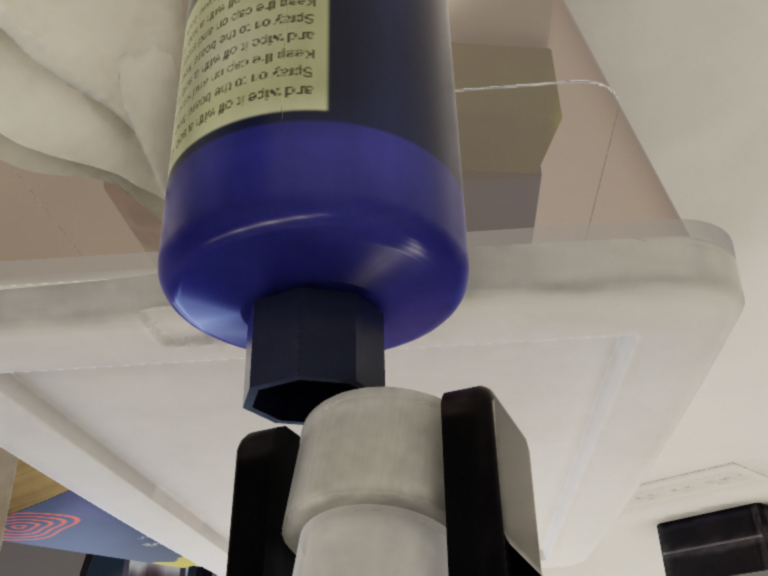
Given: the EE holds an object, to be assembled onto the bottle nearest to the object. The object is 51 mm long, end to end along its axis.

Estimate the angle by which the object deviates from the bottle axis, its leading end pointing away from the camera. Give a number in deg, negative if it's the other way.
+19
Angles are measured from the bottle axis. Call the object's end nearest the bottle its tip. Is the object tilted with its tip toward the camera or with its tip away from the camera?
It's tilted 19° with its tip away from the camera.
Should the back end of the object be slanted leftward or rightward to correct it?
It should be slanted rightward.
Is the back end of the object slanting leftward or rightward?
It slants leftward.
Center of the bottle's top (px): (313, 403)
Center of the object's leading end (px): (393, 446)
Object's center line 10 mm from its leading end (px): (386, 504)
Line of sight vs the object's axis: 54°
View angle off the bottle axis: 69°
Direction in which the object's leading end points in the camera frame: [0.10, -0.67, 0.73]
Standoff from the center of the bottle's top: 7.1 mm
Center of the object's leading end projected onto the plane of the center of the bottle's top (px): (391, 402)
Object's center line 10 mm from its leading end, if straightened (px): (395, 513)
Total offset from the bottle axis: 12.0 mm
